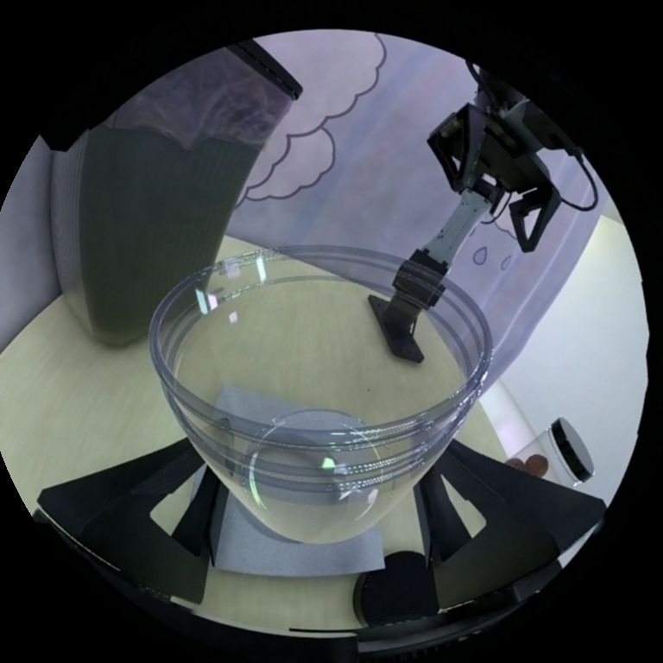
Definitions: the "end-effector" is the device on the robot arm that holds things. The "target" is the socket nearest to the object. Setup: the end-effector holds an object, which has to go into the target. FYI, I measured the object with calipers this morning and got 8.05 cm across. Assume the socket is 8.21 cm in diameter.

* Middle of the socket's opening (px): [293, 484]
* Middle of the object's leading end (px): [318, 470]
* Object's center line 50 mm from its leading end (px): [319, 417]
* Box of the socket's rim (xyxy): [231, 432, 348, 543]
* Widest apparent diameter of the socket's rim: 122 px
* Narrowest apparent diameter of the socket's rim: 106 px
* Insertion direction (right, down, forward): [-0.41, 0.75, 0.51]
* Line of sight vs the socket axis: 25°
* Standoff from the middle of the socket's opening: 42.6 mm
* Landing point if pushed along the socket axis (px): [294, 491]
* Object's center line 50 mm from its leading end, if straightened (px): [369, 422]
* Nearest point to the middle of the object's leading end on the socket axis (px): [317, 462]
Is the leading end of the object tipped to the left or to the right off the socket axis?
Right
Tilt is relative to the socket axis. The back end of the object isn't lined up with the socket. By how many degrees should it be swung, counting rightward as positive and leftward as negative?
+22°
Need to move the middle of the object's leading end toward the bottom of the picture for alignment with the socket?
No
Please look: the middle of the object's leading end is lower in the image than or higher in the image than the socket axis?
Lower
